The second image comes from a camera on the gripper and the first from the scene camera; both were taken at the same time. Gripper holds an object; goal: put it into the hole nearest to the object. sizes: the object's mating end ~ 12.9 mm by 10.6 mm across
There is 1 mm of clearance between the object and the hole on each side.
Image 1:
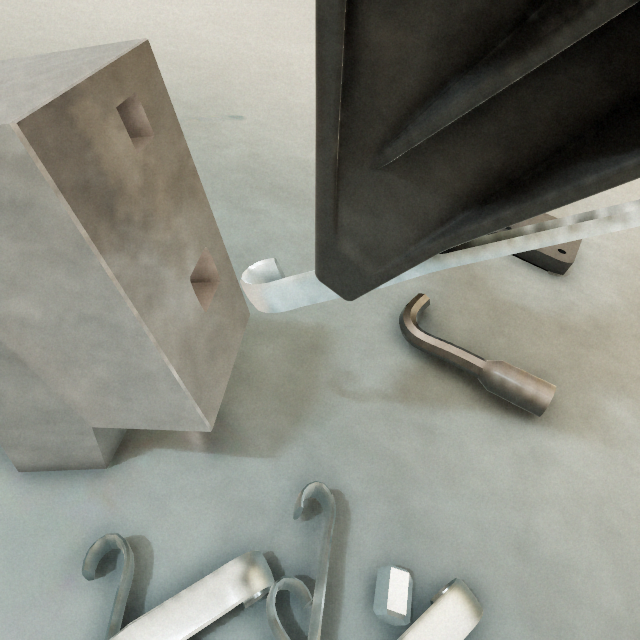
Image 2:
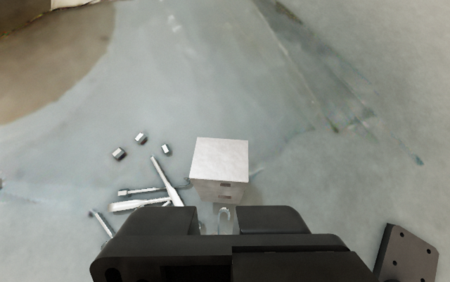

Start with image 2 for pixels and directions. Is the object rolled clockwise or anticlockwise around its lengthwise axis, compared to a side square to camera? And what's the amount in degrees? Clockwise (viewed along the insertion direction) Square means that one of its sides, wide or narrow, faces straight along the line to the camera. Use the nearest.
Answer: Can't tell exactly from this view: probably between 13 degrees clockwise and 25 degrees anticlockwise. I'd look again from closer, or from another side.

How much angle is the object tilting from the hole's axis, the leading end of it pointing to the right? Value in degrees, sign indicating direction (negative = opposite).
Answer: -5

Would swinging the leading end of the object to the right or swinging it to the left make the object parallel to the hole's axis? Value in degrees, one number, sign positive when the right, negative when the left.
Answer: 5

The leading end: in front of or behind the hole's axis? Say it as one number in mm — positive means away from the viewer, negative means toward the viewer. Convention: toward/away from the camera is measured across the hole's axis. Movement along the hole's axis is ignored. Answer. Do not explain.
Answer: 4.6

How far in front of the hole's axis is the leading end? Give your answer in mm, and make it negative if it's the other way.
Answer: -4.6

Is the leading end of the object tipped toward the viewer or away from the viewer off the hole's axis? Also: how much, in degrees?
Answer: away, 10 degrees

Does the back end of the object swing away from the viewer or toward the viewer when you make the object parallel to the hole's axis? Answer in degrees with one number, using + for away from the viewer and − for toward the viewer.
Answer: 10

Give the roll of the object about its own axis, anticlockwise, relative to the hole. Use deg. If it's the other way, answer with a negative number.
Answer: -1

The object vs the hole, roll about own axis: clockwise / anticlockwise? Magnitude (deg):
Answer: clockwise, 1 degree
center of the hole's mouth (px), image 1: (206, 279)
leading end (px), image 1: (247, 291)
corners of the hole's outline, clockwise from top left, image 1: (206, 244), (220, 279), (205, 315), (188, 279)
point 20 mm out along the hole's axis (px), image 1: (276, 276)
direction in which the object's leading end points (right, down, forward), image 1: [-0.95, 0.19, 0.25]
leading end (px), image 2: (224, 208)
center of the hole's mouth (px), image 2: (224, 197)
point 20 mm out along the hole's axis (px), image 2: (223, 218)
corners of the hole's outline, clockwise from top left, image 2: (217, 195), (232, 196), (231, 199), (218, 197)
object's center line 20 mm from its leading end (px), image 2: (224, 230)
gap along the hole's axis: 10.6 mm
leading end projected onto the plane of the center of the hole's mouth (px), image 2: (224, 198)
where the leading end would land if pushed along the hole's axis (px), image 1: (211, 292)

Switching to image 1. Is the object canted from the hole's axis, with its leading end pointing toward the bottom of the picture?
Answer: yes

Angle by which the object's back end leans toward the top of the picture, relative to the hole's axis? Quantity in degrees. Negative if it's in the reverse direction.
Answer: 11
